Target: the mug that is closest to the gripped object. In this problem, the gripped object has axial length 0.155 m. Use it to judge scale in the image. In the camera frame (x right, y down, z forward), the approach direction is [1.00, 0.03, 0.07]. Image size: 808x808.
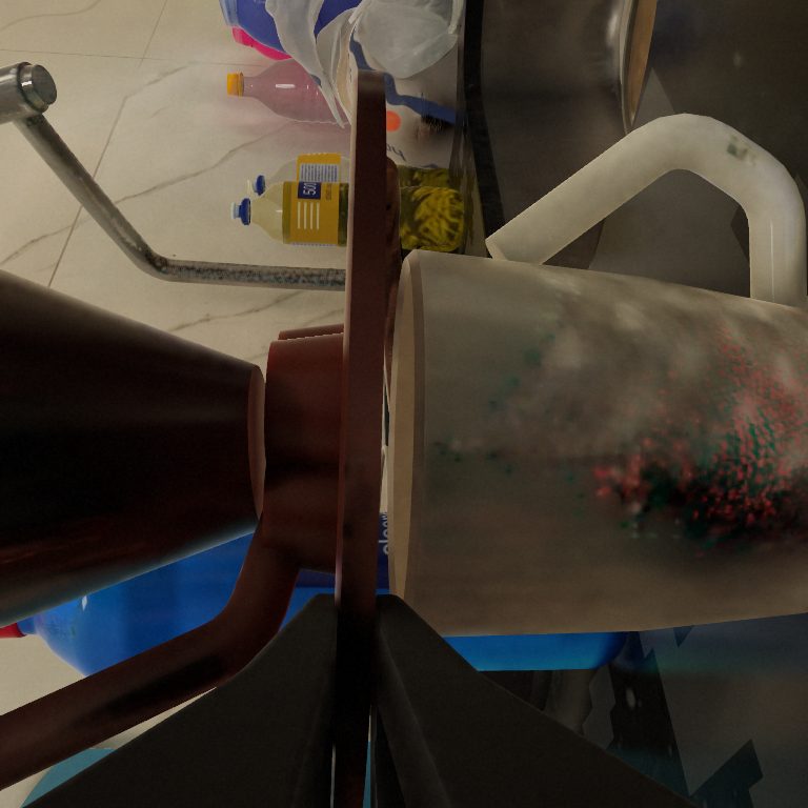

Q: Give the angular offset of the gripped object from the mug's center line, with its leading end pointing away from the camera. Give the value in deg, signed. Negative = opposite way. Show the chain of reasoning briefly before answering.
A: If it were straight, the gripped object would be seen about 88° from end-on
It's seen about 88° from end-on
Its back end leans 88 - 88 = 0°
Answer: 0
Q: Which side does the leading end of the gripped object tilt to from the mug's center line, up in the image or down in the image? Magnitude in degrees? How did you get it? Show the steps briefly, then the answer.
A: Leading end at (365, 442)
50 mm back along its center line: (100, 434)
If it were straight, that would be at (100, 435)
The difference has a component of 1.0 px up in the image
At about 5.31 px/mm, that's 1.0 / 5.31 = 0.2 mm
Its back end leans asin(0.2 / 50) = 0° that way
Answer: 0 deg
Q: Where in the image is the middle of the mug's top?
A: (399, 441)
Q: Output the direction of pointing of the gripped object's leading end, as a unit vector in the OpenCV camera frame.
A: [1.00, 0.03, 0.07]
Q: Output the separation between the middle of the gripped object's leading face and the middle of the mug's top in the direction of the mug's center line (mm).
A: 8.3
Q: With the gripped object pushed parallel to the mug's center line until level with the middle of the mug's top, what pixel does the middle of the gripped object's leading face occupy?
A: (408, 443)
